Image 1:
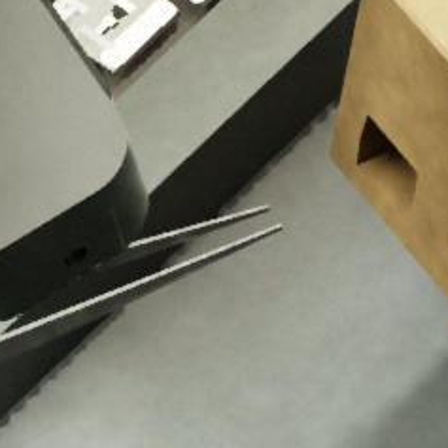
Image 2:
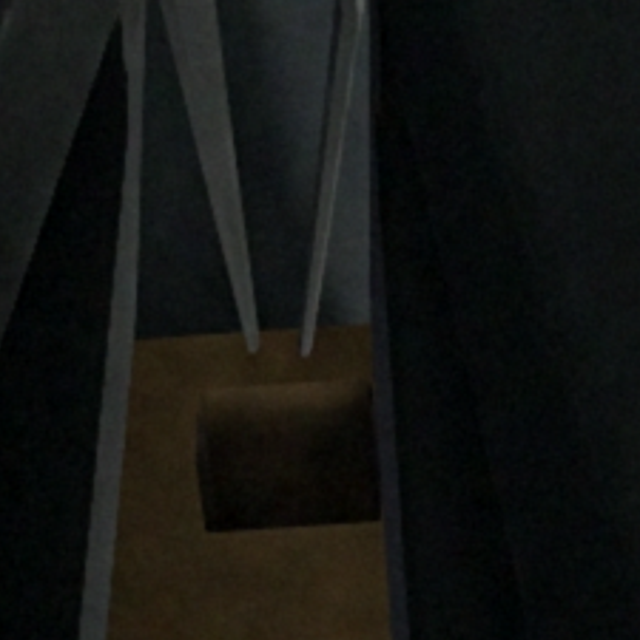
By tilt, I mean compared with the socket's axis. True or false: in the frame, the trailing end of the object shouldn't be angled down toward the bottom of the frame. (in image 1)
False

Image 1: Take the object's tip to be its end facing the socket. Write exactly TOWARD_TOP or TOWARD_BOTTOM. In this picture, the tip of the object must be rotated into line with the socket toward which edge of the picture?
TOWARD_TOP

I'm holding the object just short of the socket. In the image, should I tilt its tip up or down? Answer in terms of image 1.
Up

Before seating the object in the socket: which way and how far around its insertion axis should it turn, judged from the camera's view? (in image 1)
counterclockwise 9°

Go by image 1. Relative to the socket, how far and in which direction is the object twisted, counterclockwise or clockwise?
It's twisted 9° clockwise.

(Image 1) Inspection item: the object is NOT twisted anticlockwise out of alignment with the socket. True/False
True
